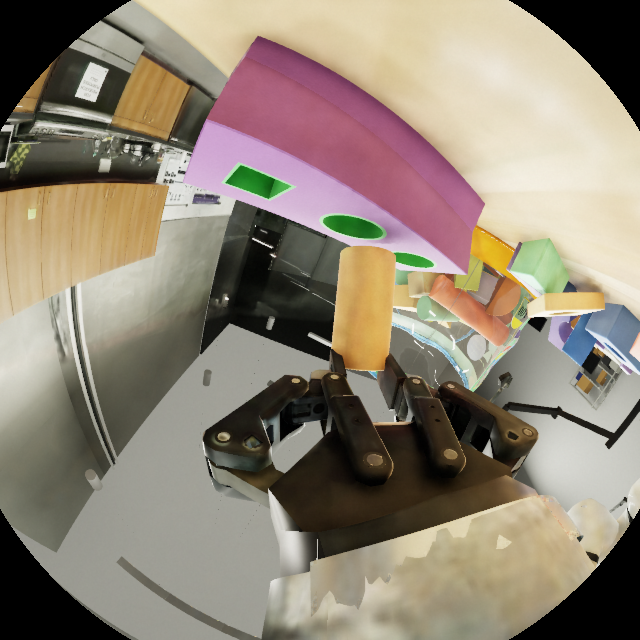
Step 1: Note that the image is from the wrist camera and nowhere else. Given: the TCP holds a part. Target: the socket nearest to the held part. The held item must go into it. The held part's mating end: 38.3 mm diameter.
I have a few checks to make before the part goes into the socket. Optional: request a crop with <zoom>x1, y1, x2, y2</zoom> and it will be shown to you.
<zoom>240, 170, 460, 390</zoom>
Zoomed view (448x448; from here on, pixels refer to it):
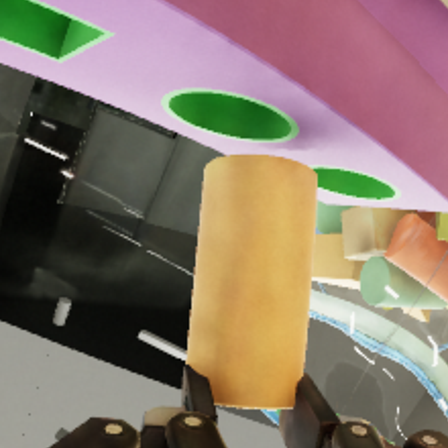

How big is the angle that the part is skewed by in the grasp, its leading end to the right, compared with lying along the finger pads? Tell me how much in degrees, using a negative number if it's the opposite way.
1

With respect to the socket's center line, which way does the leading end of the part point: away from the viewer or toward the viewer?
away

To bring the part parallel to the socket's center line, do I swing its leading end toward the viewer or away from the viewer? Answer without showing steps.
toward

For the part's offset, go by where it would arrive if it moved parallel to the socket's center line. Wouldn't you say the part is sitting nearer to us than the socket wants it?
No

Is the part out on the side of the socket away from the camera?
Yes

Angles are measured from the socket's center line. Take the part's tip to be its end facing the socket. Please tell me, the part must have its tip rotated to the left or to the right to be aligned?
To the right.

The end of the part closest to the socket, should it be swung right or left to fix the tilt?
It should be swung right.
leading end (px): [261, 171]
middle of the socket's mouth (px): [229, 117]
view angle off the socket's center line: 71 degrees
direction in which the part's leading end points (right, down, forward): [0.09, -1.00, 0.03]

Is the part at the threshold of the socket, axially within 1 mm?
no
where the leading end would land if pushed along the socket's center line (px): [269, 133]
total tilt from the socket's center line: 9 degrees
